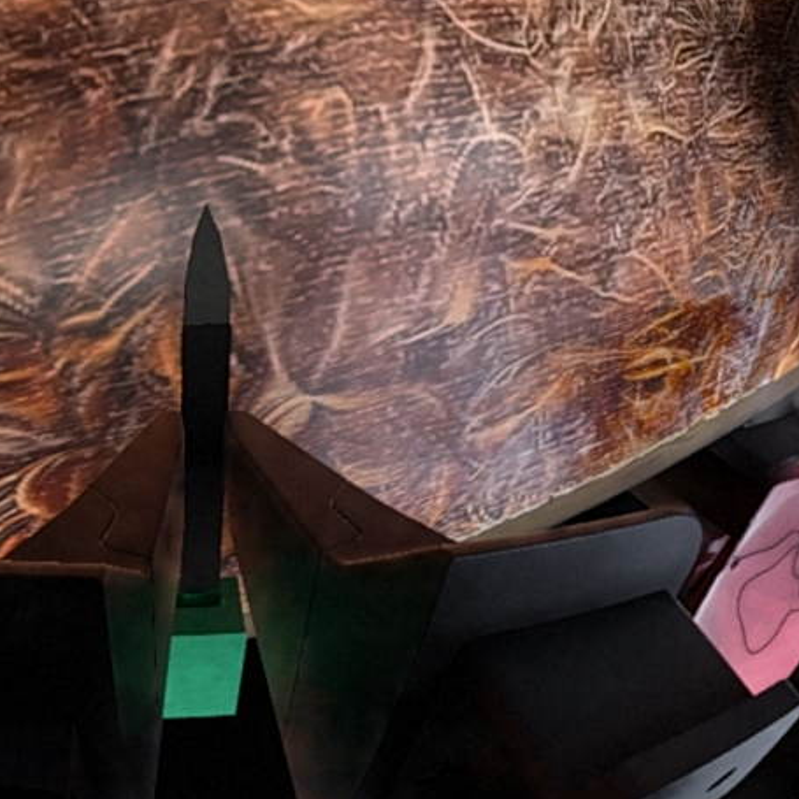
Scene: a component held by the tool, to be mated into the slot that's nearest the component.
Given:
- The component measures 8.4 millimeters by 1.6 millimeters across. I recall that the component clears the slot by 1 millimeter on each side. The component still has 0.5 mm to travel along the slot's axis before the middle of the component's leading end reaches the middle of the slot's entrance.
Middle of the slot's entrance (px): (198, 600)
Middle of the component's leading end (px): (200, 589)
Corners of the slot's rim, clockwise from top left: (173, 594), (222, 592), (224, 606), (174, 608)
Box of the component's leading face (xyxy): [180, 585, 219, 594]
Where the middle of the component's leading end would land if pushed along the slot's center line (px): (200, 591)
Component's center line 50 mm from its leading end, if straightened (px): (207, 399)
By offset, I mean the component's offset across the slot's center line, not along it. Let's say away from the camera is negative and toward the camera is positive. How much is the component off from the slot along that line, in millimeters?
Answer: -2.6 mm
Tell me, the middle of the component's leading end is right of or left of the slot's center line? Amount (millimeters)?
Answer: Right, 0.2 mm
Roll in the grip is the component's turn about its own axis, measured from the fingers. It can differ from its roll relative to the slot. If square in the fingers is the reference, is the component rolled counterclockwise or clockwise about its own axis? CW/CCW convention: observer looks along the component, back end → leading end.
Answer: Counterclockwise
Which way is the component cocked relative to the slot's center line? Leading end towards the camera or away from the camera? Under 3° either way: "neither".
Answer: Towards
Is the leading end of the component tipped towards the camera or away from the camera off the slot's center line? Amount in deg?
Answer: Towards, 8°
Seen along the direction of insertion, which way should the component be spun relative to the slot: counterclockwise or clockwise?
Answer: It should be spun clockwise.
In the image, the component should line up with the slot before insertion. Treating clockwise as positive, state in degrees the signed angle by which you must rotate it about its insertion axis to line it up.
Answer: +9°
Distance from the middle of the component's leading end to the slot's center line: 2.6 mm
